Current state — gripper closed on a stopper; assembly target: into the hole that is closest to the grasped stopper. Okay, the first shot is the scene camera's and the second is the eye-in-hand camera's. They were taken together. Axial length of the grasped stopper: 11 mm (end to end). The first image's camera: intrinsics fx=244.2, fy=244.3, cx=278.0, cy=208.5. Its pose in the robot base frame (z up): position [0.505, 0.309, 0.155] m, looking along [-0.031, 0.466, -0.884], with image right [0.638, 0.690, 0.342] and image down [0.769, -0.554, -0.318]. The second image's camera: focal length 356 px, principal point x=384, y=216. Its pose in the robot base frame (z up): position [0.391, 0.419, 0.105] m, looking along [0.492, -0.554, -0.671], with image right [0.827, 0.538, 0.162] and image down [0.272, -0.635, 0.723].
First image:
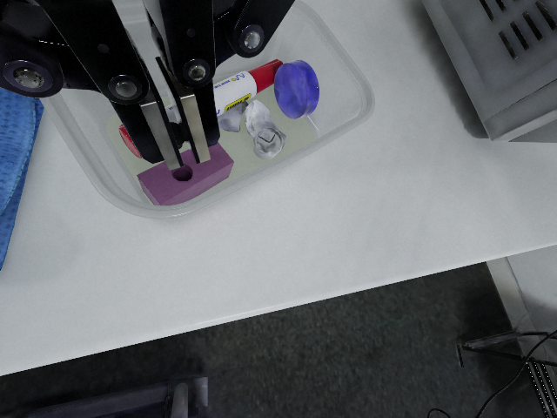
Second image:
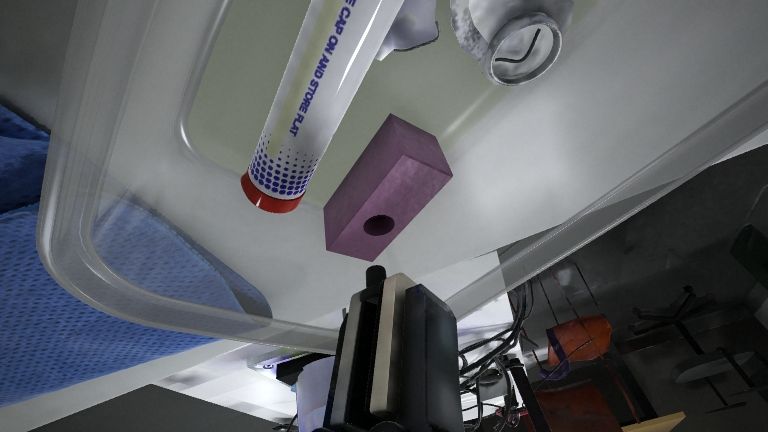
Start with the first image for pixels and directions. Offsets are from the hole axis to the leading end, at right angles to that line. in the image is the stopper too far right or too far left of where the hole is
too far left
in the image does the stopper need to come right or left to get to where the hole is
right
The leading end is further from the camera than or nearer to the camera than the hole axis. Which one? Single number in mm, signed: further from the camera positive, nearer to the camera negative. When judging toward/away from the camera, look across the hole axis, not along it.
+5
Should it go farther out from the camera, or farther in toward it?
Farther in toward the camera, 5 mm.
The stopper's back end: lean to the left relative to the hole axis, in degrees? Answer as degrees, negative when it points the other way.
+5
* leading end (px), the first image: x=176, y=144
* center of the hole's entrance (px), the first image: x=182, y=172
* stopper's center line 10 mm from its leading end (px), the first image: x=173, y=133
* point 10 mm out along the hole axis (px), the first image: x=182, y=163
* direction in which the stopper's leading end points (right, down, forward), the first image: [-0.26, 0.27, 0.93]
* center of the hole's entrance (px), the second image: x=378, y=225
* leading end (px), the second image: x=375, y=269
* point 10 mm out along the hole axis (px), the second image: x=383, y=248
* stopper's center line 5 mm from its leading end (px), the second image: x=376, y=283
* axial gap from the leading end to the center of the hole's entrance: 20 mm
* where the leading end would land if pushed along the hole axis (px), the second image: x=366, y=220
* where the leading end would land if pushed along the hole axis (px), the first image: x=177, y=164
